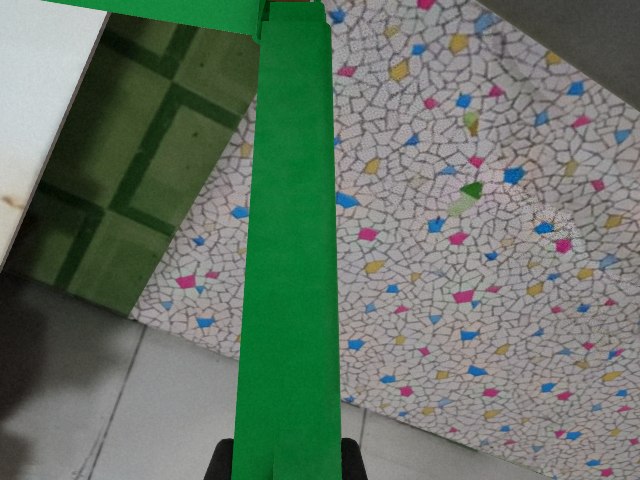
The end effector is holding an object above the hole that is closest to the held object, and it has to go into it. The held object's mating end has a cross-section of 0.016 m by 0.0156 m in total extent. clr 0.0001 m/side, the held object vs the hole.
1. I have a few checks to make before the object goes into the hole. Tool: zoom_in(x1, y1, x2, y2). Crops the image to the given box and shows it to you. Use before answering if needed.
zoom_in(230, 0, 440, 210)
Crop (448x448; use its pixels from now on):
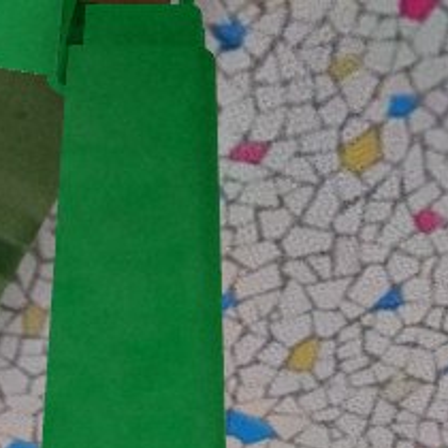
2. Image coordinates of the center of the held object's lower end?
[145, 52]
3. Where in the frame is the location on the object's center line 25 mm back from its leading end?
[142, 175]
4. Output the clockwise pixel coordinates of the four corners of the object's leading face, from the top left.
[85, 3], [202, 3], [201, 98], [91, 98]
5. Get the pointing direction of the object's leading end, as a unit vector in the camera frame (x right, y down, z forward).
[-0.01, -0.81, 0.58]
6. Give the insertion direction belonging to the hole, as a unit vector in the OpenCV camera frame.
[0.04, -0.65, 0.76]
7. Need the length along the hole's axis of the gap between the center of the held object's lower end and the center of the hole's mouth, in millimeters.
3.1
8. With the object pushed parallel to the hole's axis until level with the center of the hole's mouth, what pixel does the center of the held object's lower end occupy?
[146, 43]
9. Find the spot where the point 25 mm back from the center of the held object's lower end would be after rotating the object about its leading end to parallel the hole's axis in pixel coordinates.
[131, 134]
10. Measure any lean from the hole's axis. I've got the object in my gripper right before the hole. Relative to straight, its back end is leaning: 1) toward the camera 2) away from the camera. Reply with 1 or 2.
2
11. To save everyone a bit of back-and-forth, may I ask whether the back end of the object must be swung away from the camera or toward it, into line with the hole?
Toward
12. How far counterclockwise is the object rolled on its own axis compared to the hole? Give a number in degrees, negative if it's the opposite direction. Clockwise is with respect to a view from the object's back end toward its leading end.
8
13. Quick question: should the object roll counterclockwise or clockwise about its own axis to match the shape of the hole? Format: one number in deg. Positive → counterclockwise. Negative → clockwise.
-8
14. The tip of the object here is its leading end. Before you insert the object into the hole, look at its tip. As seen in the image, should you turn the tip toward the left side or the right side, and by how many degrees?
The right side, 6 degrees
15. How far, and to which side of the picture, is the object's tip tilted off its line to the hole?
6° to the left
